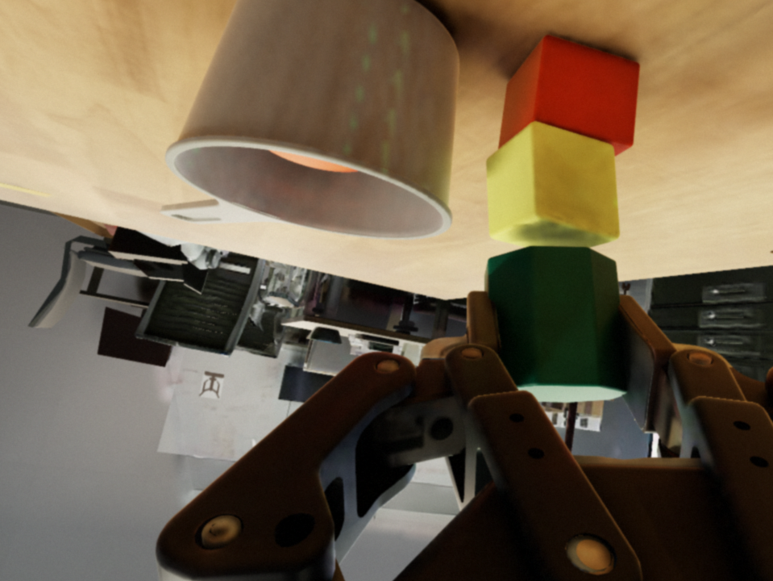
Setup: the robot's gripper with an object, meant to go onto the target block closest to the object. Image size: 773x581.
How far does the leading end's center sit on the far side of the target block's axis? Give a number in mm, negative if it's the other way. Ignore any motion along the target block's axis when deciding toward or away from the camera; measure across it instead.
-0.7

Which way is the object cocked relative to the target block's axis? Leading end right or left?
left

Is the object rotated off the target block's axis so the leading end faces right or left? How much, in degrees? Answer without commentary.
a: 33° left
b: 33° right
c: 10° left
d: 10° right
c

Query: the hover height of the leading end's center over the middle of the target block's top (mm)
8.8

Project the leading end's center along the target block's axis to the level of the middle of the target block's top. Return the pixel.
(550, 240)

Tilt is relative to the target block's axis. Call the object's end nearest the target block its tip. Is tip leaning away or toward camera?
away

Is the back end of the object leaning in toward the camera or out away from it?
toward

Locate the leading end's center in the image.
(547, 267)

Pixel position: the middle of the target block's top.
(549, 240)

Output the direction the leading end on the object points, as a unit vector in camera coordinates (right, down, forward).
[0.02, -0.92, 0.40]

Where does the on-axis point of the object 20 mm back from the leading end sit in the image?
(551, 332)

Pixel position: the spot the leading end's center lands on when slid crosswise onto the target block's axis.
(546, 268)
